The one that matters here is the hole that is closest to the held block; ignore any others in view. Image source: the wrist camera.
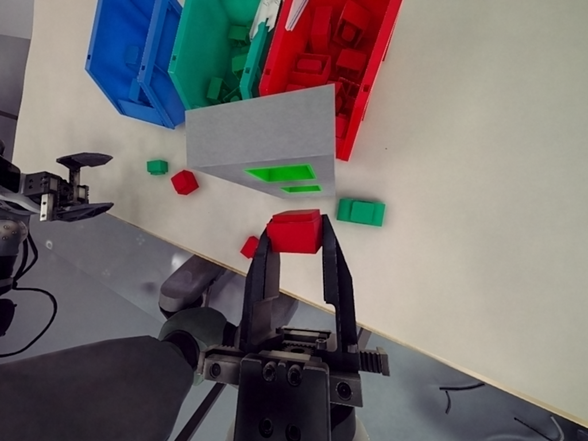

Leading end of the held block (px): [297, 211]
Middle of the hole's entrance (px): [284, 175]
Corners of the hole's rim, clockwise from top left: [247, 170], [306, 165], [313, 178], [268, 181]
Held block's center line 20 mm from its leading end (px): [299, 240]
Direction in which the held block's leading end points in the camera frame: [-0.10, -0.98, -0.16]
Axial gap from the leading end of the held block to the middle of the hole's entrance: 25.3 mm
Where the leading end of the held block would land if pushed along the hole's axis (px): [296, 173]
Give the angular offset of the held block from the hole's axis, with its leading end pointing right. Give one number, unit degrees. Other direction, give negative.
-4.5
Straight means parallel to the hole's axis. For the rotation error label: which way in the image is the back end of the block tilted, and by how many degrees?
Right, 4.5°
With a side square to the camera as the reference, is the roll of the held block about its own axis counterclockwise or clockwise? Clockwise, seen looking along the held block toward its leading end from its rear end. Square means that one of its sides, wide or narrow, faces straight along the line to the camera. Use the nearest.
Counterclockwise
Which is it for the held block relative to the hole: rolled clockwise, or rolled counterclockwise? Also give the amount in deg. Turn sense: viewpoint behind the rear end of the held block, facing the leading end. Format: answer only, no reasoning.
Counterclockwise, 9.6°
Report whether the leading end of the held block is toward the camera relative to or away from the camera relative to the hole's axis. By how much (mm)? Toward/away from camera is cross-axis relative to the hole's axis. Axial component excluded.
Can't tell exactly from this view: somewhere between 7.0 mm toward and 6.0 mm away. A closer look or another angle would help.
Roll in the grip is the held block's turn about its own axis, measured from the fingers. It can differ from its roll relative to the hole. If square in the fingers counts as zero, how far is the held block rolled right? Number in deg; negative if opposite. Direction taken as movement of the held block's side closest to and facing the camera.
-9.4
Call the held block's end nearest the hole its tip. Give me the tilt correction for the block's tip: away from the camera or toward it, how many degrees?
Away from the camera, 7.9°
